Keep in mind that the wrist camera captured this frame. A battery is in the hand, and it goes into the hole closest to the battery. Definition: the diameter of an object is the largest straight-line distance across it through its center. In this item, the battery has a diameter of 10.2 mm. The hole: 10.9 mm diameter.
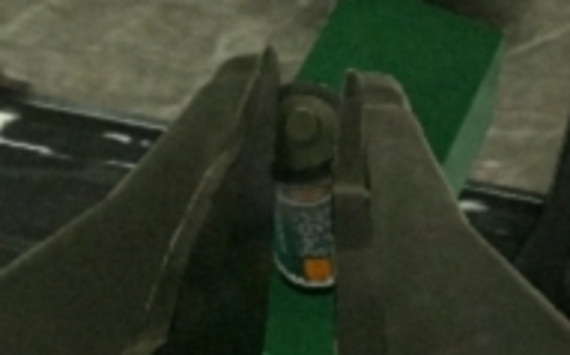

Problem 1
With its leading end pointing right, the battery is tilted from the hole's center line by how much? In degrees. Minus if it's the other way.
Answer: 1

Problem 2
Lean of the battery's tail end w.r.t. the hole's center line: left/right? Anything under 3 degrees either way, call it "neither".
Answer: neither

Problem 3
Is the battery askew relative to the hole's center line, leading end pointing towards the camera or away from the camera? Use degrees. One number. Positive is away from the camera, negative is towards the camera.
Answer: 11
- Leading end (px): (316, 244)
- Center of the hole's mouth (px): (316, 252)
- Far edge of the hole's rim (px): (315, 210)
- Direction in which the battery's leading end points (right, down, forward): [0.00, 0.49, 0.87]
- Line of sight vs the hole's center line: 25 degrees
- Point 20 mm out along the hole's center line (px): (314, 174)
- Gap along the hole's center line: 3.2 mm
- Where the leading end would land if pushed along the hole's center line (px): (316, 255)
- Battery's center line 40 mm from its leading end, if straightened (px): (311, 67)
